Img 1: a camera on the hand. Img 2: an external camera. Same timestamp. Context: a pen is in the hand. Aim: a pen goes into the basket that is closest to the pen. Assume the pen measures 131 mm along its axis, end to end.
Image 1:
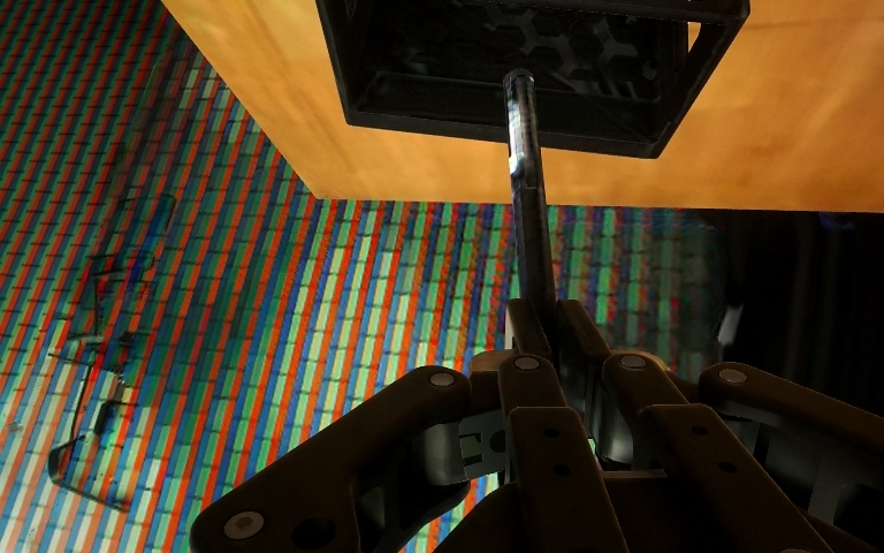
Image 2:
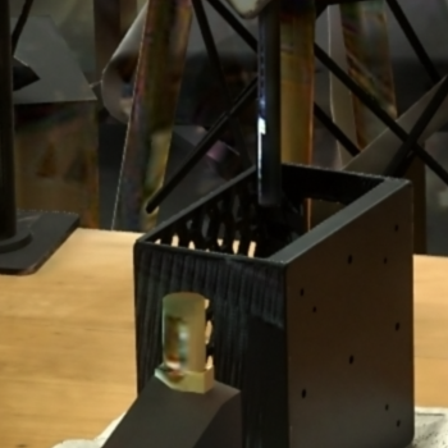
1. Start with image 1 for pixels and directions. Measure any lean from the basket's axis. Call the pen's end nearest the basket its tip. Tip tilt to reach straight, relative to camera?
3° toward the camera.
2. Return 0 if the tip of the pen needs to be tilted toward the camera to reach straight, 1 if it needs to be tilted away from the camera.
0
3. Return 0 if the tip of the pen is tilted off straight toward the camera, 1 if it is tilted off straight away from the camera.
1
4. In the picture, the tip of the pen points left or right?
left
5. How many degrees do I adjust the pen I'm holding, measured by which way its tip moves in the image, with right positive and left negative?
9°
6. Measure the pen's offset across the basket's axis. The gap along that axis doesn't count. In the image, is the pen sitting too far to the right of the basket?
Yes
